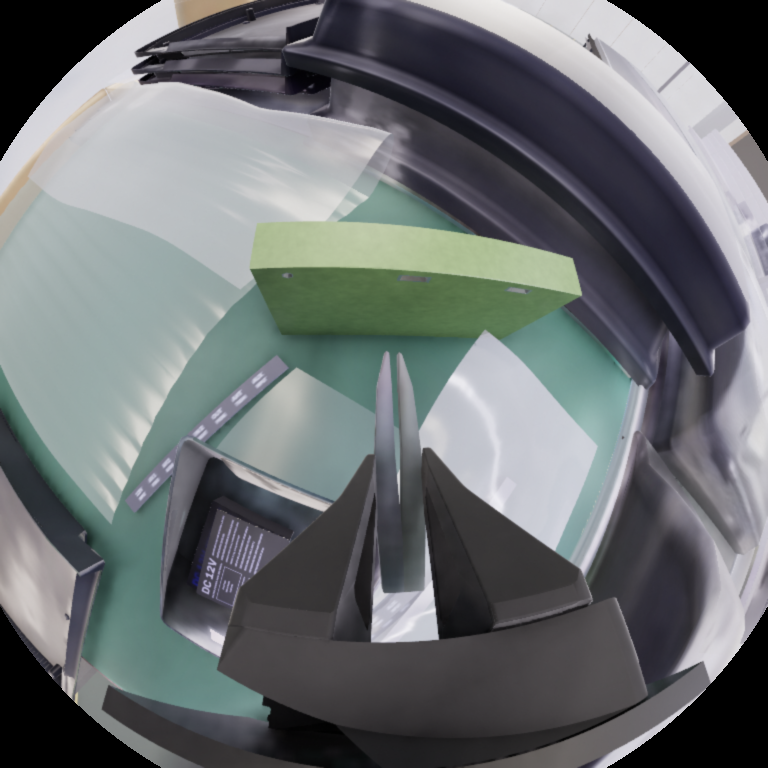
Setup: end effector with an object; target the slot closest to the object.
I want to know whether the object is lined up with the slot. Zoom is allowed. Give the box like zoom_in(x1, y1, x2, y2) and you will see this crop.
zoom_in(280, 220, 530, 470)
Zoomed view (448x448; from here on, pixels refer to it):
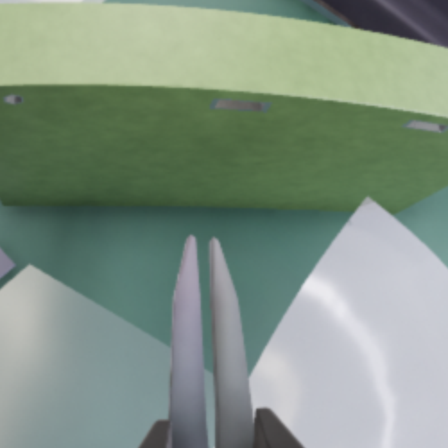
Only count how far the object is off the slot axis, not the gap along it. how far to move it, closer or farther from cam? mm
farther, 2.0 mm
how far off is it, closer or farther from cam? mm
closer, 2.0 mm
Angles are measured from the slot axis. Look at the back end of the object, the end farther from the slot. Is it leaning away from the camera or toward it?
Toward it
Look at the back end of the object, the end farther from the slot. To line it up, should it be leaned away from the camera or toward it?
Away
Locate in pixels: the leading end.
x=201, y=235
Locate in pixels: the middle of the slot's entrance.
x=240, y=105
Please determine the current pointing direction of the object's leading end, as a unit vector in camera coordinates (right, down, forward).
[-0.04, -0.98, 0.17]
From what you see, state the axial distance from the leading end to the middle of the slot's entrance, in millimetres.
33.7 mm
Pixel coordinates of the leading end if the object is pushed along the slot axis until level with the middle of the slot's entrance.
x=196, y=104
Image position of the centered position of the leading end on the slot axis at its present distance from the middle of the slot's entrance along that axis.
x=249, y=234
